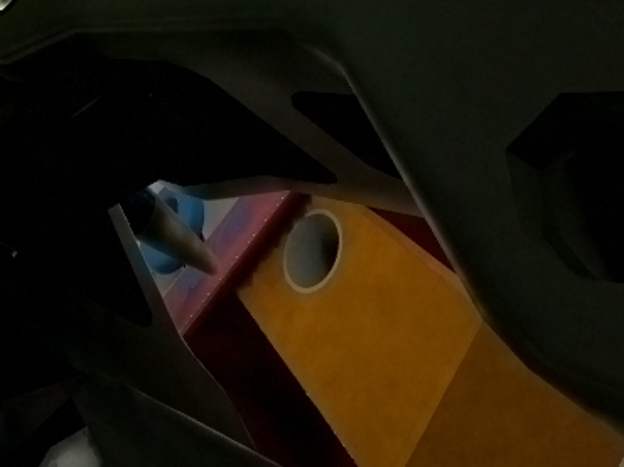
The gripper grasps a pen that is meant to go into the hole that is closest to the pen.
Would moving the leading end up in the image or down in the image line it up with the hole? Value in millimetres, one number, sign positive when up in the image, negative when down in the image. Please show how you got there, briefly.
Leading end at [216, 268], hole at [311, 249]
Gap along the axis ≈ 19.3 mm
Pushed straight in, it lands at [303, 327]
Its miss has a component of 70.5 px down in the image
Scale that way ≈ 5.88 px/mm
Offset = 70.5 / 5.88 = 12.0 mm
Answer: 12.0
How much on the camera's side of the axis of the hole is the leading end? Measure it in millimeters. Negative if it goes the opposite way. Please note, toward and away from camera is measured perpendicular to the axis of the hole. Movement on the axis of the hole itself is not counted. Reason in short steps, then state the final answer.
Leading end at [216, 268], hole at [311, 249]
Gap along the axis ≈ 19.3 mm
Pushed straight in, it lands at [303, 327]
Its miss has a component of 23.1 px closer to the camera
Scale that way ≈ 3.95 px/mm
Offset = 23.1 / 3.95 = 5.8 mm
Answer: 5.8
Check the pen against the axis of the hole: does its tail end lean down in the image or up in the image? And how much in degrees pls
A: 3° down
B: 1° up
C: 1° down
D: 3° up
D
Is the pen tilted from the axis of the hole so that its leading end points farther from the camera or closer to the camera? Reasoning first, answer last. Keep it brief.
If it were straight, the pen would be seen about 58° from end-on
It's seen about 50° from end-on
Its tail end leans 58 - 50 = 8° closer to the camera, so its leading end points farther from the camera
Answer: Farther
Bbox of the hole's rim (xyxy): [286, 213, 338, 287]
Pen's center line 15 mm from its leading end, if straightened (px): [146, 222]
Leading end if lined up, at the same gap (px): [230, 194]
